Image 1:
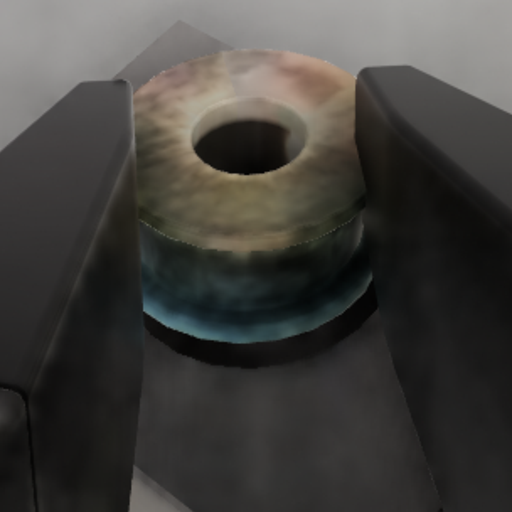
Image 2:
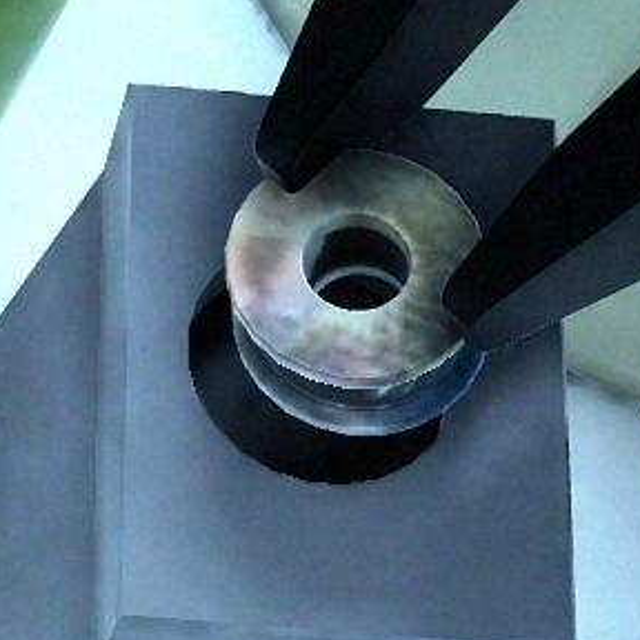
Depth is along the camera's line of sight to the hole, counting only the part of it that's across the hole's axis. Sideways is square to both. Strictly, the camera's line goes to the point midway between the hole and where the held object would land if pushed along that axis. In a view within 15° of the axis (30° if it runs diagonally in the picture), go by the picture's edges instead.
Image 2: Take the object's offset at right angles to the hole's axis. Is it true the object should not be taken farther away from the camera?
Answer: Yes
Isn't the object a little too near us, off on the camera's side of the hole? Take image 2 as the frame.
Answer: No
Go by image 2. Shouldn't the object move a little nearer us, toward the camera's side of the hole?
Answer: Yes
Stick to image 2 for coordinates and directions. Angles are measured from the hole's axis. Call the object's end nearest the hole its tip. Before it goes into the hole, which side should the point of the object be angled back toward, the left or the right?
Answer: It should be angled back toward the left.
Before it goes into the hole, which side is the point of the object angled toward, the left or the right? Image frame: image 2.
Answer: It's angled toward the right.
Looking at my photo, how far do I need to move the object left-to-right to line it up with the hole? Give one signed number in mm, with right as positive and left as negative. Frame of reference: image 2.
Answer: -1.6 mm
